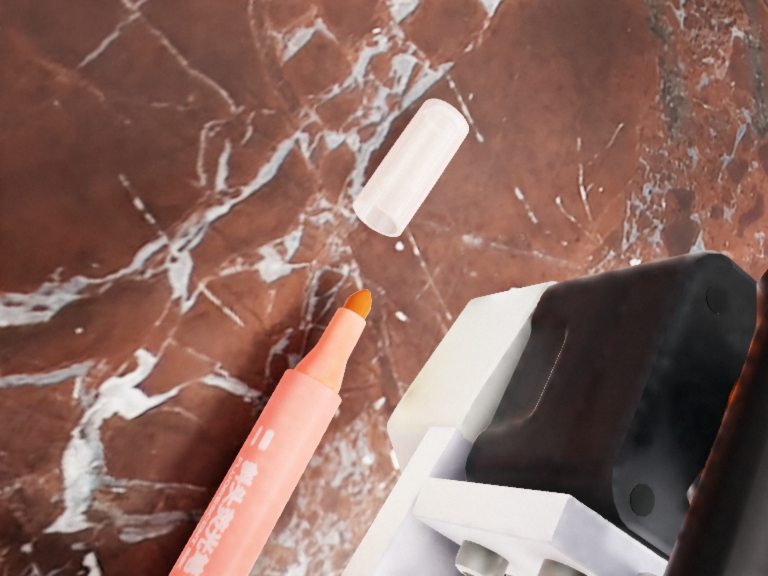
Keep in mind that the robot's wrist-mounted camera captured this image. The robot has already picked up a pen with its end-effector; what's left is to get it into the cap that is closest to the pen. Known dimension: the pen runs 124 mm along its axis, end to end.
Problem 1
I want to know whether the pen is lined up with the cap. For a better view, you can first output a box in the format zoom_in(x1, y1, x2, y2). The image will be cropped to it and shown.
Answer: zoom_in(200, 150, 480, 430)
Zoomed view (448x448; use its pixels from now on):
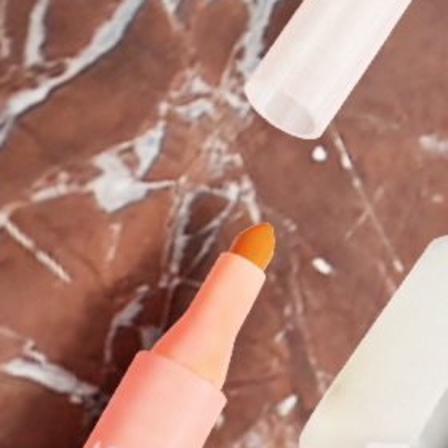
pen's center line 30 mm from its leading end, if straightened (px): (157, 390)
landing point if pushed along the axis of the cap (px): (327, 132)

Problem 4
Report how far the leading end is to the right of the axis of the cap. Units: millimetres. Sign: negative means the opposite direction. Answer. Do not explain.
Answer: 7.7

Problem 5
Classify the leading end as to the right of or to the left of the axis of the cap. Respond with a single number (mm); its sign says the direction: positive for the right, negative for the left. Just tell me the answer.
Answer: 7.7

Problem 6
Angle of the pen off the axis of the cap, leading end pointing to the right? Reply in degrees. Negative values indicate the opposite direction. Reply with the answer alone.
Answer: -4
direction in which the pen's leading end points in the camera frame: [0.45, -0.83, 0.33]

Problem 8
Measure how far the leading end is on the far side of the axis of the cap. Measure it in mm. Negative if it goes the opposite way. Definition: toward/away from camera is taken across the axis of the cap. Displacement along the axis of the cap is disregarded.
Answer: -2.5
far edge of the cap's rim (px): (275, 122)
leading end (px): (265, 226)
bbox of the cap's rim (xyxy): [252, 86, 313, 133]
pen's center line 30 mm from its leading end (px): (169, 398)
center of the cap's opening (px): (282, 110)
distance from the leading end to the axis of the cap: 8.1 mm
